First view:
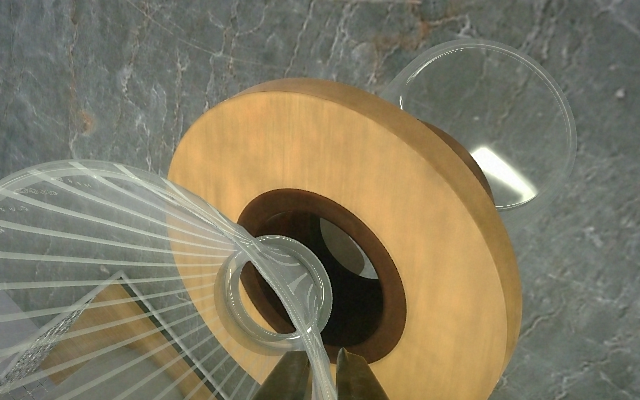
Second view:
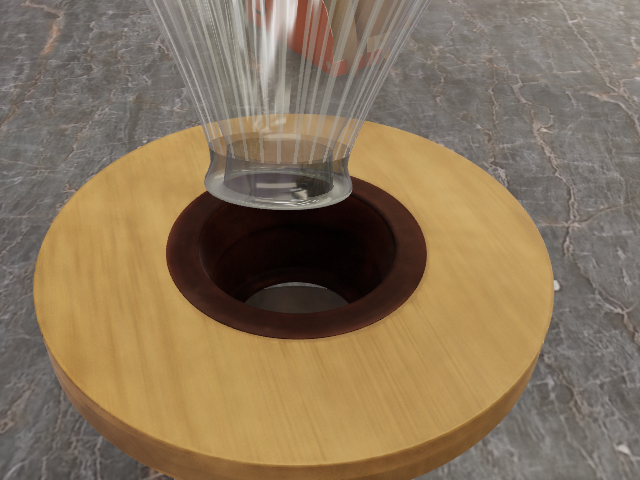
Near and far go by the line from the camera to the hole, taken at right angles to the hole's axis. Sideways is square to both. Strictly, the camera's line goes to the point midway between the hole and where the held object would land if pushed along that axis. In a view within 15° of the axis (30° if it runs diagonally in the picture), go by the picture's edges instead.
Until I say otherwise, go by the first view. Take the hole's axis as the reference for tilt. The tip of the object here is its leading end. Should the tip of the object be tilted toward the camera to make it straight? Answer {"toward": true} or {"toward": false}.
{"toward": true}
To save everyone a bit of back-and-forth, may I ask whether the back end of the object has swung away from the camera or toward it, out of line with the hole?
Toward
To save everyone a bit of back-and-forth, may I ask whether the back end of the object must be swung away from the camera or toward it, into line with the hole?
Away
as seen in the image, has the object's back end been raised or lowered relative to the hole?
it's been raised.
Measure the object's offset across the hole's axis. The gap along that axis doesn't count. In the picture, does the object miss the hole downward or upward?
It misses upward in the picture.
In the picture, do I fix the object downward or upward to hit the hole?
Fix it downward in the picture.
